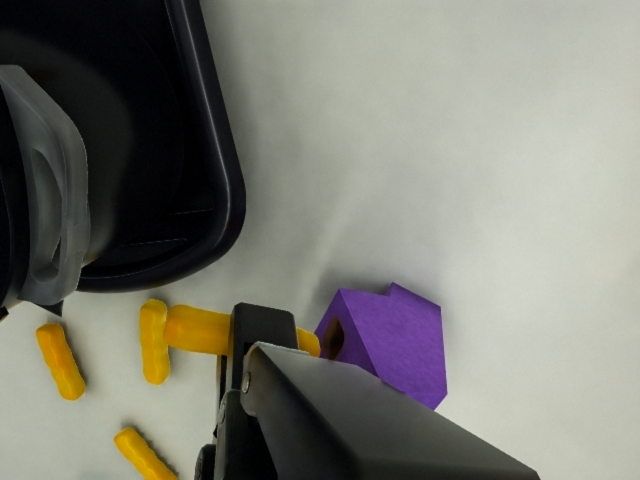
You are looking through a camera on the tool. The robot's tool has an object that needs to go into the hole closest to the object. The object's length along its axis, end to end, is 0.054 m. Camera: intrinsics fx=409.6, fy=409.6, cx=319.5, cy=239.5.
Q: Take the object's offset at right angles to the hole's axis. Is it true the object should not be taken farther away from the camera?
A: No
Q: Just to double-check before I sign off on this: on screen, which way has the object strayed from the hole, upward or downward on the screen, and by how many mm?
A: Downward, 6 mm
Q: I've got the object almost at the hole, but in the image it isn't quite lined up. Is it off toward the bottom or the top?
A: bottom
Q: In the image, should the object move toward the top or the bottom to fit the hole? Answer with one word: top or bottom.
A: top
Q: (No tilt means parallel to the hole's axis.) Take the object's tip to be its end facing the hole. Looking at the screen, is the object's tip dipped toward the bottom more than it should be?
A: Yes
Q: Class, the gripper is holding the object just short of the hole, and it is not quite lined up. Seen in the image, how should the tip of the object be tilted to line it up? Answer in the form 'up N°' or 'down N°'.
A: up 4.4°
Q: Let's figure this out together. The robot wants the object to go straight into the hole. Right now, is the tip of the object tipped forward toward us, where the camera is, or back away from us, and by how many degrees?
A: Forward toward us, 4.8 degrees.
